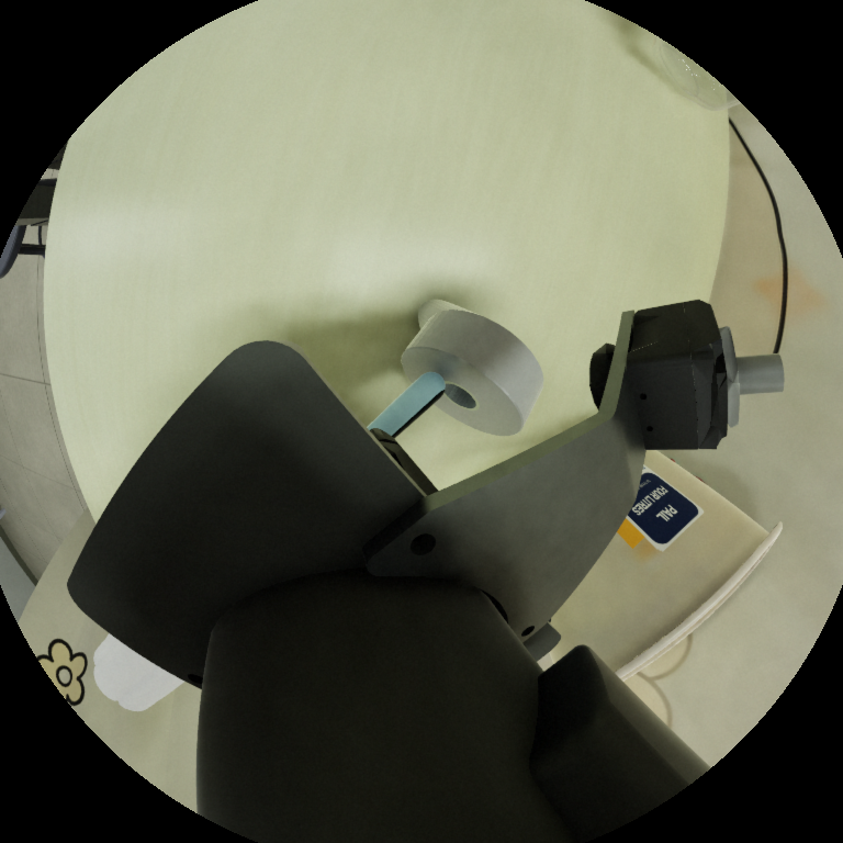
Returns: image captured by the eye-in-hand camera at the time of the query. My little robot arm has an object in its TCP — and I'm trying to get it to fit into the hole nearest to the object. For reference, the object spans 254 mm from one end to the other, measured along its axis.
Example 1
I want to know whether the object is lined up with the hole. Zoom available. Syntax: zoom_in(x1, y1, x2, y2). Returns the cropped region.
zoom_in(330, 320, 500, 490)
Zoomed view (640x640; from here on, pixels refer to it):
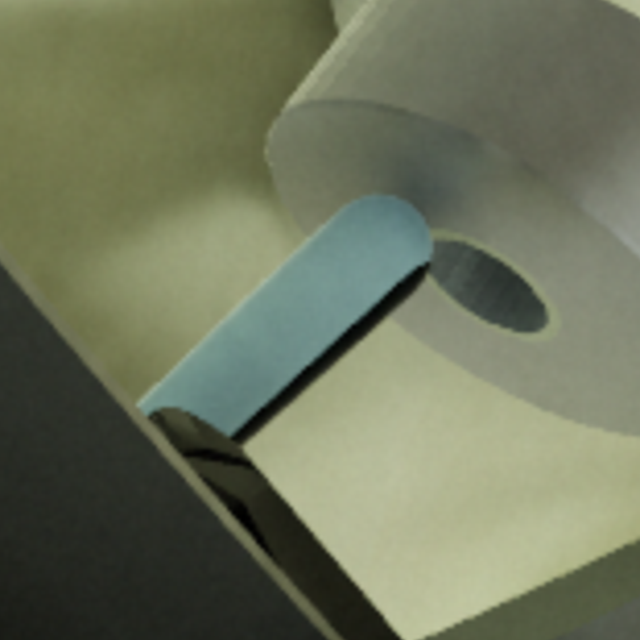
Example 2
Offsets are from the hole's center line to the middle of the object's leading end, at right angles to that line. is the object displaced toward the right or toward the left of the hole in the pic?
toward the left
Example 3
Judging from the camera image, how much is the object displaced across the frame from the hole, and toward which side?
12.1 mm toward the left
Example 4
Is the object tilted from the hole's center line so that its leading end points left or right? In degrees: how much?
right, 13 degrees
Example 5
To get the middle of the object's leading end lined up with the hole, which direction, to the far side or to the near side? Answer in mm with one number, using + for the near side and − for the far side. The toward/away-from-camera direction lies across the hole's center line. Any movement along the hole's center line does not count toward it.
-9.6
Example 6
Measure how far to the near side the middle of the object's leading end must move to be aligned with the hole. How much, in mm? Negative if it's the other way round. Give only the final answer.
-9.6
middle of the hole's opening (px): (484, 287)
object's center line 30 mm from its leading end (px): (232, 377)
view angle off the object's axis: 66 degrees
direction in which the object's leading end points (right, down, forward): [0.71, -0.65, 0.27]
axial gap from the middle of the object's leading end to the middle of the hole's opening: 1.1 mm
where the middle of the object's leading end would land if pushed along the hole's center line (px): (419, 209)
